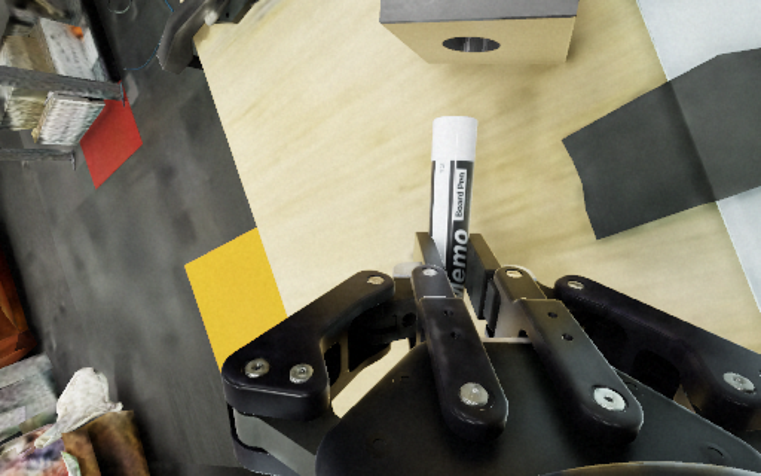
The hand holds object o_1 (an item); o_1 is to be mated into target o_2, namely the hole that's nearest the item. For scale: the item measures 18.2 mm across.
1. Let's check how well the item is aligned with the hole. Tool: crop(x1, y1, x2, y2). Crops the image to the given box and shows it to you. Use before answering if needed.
crop(280, 0, 640, 360)
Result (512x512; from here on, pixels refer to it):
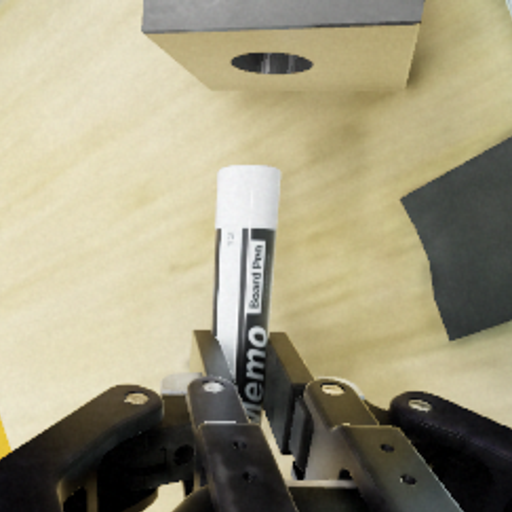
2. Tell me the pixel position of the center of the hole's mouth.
(271, 64)
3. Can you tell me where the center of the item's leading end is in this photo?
(249, 170)
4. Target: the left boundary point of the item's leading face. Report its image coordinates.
(217, 170)
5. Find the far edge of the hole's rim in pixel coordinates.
(269, 74)
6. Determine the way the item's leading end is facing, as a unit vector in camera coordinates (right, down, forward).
[0.04, -0.99, -0.13]
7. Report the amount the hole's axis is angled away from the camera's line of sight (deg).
76 deg
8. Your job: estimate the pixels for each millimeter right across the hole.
3.7
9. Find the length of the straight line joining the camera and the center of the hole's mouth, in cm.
17.1 cm
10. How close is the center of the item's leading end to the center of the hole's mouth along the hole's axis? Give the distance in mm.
28 mm
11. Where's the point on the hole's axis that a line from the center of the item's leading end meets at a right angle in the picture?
(257, 170)
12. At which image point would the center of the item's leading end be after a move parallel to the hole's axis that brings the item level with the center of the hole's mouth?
(262, 65)
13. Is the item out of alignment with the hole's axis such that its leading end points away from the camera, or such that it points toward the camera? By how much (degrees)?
away, 6 deg
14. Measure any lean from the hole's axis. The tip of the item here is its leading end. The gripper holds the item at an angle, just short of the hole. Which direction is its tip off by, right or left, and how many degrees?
Left, 4 degrees
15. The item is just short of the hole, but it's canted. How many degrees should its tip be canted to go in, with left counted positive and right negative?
-4°
